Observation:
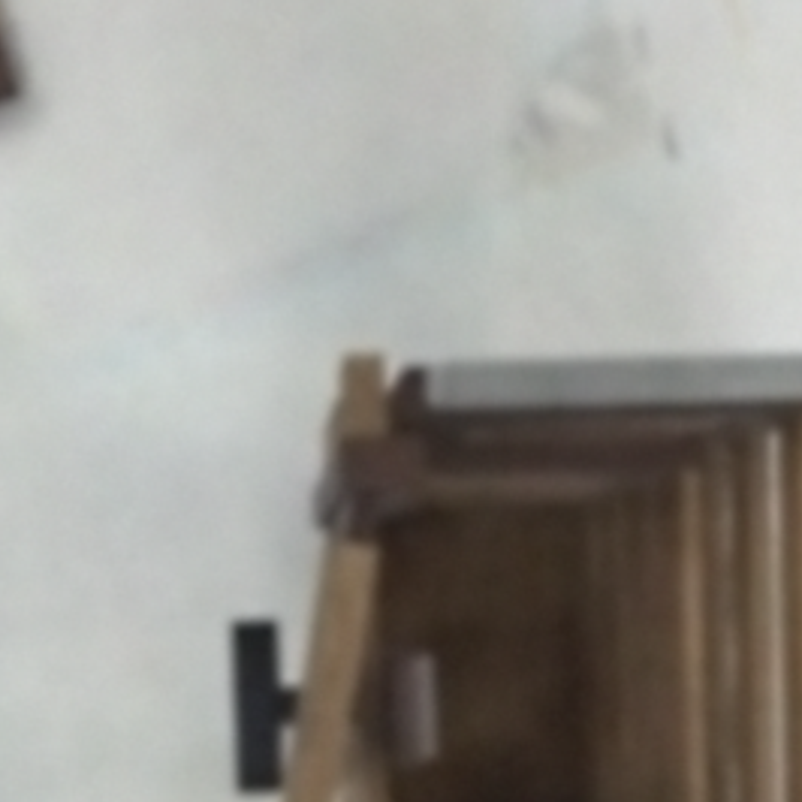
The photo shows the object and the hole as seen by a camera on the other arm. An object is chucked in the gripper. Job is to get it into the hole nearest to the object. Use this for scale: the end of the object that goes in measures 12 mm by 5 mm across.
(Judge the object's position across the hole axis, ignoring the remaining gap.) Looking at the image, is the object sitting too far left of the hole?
Yes

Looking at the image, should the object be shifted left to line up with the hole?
No

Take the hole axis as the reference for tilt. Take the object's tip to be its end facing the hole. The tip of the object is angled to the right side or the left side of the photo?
It is angled to the right side.

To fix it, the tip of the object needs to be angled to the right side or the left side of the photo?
It needs to be angled to the left side.

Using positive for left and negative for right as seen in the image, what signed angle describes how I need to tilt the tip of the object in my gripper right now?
12°
